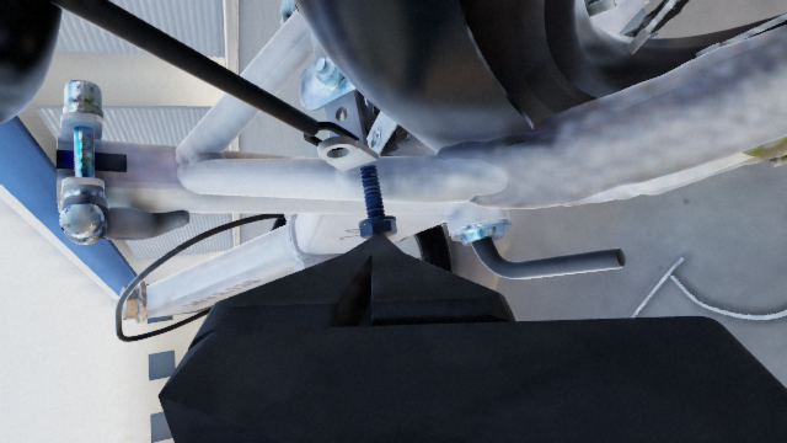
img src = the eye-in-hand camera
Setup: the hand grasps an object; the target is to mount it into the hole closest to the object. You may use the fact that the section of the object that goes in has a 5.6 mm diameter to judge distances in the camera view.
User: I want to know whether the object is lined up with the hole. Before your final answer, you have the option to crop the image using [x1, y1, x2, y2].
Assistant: [250, 110, 410, 270]
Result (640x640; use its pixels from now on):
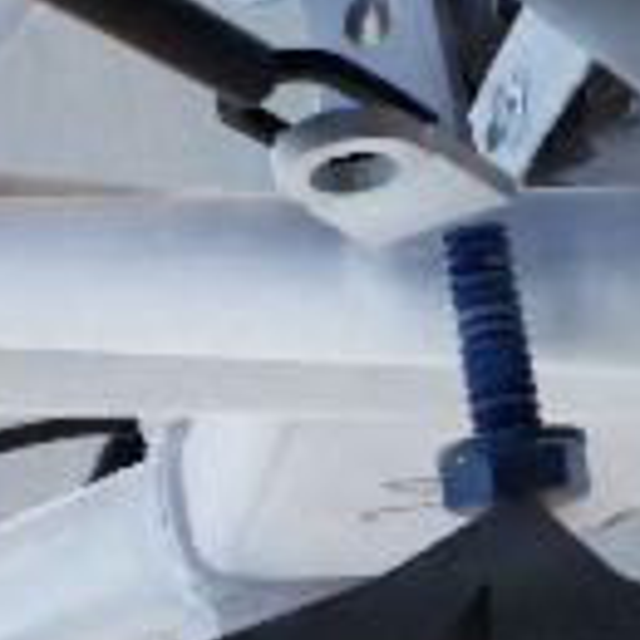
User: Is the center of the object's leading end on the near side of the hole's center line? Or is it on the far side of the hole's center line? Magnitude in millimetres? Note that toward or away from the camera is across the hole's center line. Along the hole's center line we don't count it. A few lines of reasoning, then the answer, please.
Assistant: Leading end at (474, 236), hole at (354, 173)
Gap along the axis ≈ 6.1 mm
Pushed straight in, it lands at (462, 166)
Its miss has a component of 9.5 px to the far side
Scale that way ≈ 5.56 px/mm
Offset = 9.5 / 5.56 = 1.7 mm
Answer: 1.7 mm to the far side
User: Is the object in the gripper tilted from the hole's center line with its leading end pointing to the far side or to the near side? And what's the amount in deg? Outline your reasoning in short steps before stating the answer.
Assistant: Leading end at (474, 236)
20 mm back along its center line: (516, 482)
If it were straight, that would be at (518, 477)
The difference has a component of 5.4 px to the far side
At about 3.5 px/mm, that's 5.4 / 3.5 = 1.5 mm
Its back end leans asin(1.5 / 20) = 4° that way, so its leading end points to the near side
Answer: 4° to the near side
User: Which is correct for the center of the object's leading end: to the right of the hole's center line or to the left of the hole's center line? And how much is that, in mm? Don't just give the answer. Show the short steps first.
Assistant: Leading end at (474, 236), hole at (354, 173)
Gap along the axis ≈ 6.1 mm
Pushed straight in, it lands at (462, 166)
Its miss has a component of 107.3 px right
Scale that way ≈ 12.68 px/mm
Offset = 107.3 / 12.68 = 8.5 mm
Answer: 8.5 mm right
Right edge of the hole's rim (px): (400, 166)
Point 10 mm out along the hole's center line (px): (373, 291)
